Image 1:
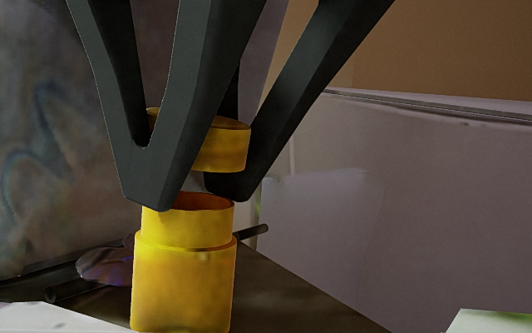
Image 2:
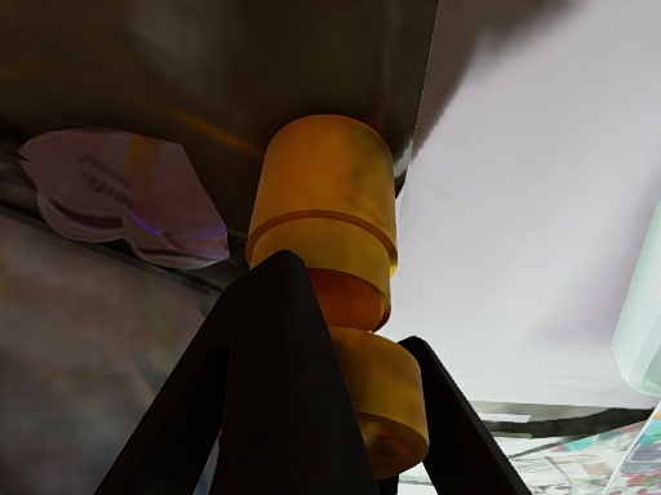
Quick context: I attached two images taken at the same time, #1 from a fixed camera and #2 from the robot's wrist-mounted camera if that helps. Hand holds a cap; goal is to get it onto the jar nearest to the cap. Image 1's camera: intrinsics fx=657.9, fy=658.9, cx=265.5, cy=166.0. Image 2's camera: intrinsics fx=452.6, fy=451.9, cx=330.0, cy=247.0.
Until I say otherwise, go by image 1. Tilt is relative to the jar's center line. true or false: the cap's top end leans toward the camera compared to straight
true
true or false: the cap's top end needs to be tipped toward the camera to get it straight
false
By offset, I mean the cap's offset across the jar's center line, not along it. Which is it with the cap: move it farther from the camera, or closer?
Move it farther from the camera, 2.1 mm.
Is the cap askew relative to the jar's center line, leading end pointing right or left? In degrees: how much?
left, 5 deg
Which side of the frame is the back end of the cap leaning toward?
Right
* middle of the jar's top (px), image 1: (189, 200)
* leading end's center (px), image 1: (191, 159)
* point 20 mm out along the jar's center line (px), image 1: (194, 126)
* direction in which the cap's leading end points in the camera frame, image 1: [-0.17, 0.97, 0.17]
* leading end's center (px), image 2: (325, 378)
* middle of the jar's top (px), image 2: (317, 310)
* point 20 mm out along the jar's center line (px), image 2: (306, 435)
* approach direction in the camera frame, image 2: [0.05, -0.78, 0.62]
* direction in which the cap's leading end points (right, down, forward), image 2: [0.02, -0.73, 0.68]
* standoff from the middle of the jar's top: 11.5 mm
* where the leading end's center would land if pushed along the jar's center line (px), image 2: (329, 311)
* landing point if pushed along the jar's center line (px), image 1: (188, 201)
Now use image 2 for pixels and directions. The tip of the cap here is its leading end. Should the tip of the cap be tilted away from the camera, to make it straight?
No
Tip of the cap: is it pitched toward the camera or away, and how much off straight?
Away, 5°
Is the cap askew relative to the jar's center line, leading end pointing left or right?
left
